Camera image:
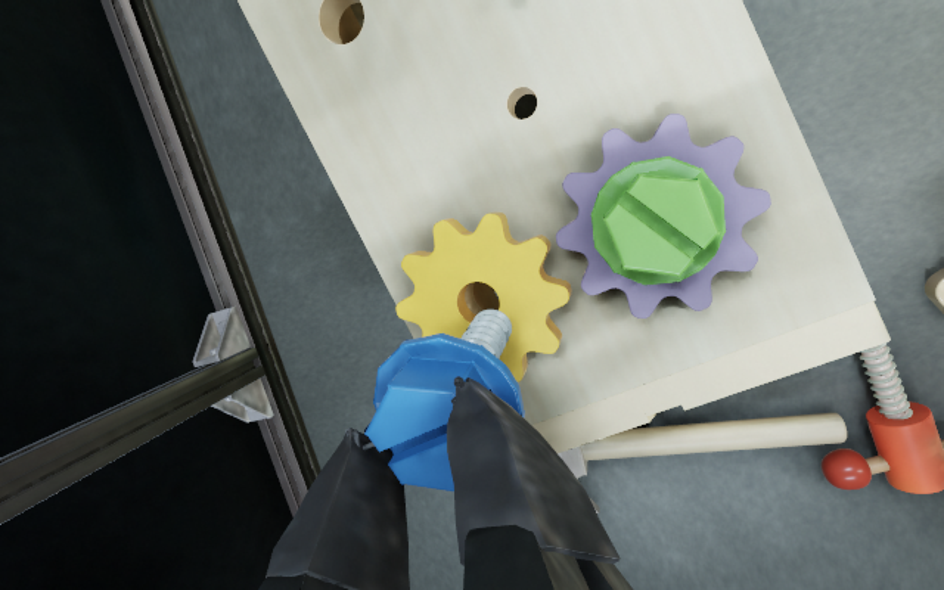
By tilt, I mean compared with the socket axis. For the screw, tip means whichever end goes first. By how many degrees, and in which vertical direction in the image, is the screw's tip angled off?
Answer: 8° up
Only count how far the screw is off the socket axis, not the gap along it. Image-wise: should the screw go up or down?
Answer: Up
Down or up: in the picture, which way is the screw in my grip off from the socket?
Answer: down
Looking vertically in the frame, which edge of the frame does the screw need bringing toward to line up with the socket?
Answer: The top edge
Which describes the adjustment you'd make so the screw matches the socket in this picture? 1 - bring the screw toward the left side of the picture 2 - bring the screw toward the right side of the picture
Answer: 1
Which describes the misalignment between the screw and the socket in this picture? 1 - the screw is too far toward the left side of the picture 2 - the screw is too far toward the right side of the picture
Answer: 2
